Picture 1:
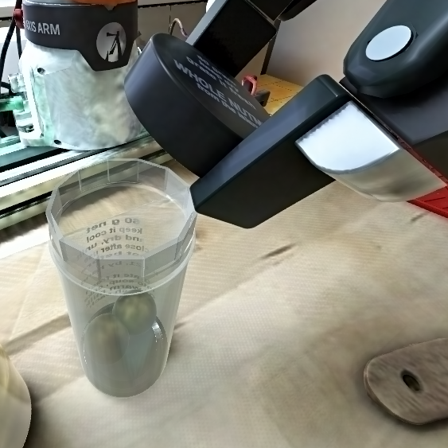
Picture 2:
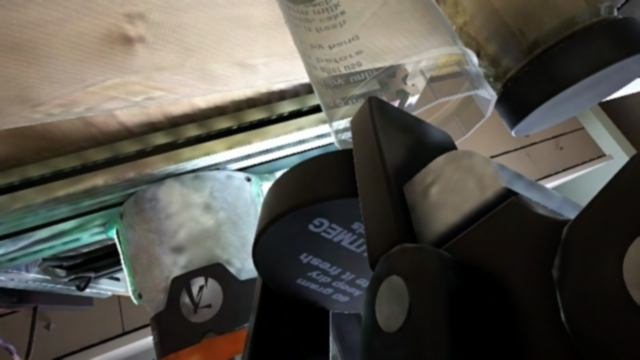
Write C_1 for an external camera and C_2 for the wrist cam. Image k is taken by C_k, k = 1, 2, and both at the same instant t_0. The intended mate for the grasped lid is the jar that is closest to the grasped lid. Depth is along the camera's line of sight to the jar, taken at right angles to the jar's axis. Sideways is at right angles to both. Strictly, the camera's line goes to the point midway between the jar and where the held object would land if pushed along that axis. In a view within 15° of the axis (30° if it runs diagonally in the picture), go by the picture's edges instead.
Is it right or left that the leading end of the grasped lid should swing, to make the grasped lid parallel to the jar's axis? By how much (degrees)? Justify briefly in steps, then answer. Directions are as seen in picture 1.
Leading end at (192, 125)
10 mm back along its center line: (216, 100)
If it were straight, that would be at (197, 93)
The difference has a component of 19.5 px right
At about 3.56 px/mm, that's 19.5 / 3.56 = 5.5 mm
Its rear end leans asin(5.5 / 10) = 33° that way, so its leading end points left
Final answer: 33° right

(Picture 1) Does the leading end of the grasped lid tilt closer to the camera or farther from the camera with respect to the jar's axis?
Farther

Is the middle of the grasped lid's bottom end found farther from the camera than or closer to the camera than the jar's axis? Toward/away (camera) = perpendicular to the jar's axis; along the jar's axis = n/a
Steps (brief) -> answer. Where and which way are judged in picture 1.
Picture 1: leading end at (192, 125), jar at (121, 198)
Picture 2: leading end at (358, 222), jar at (420, 141)
Let g be the gap along the axis, d the offset away from picture 1's camera, and s the offset to the right in picture 1
s ≈ 19.7 mm
In picture 1 it looks 22.2 mm out along the axis: 0.75 g + 0.66 d - 0.11 s = 22.2
In picture 2 it looks -23.3 mm across the axis (right is positive): -0.96 d - 0.28 s = -23.3
Solving: g = 16.2 mm, d = 18.5 mm
Final answer: Farther
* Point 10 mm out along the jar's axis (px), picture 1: (121, 171)
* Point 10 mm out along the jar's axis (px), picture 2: (437, 171)
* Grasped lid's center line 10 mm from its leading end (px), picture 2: (360, 255)
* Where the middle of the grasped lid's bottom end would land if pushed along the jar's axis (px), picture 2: (335, 169)
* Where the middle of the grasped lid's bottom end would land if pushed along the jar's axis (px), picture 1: (186, 167)
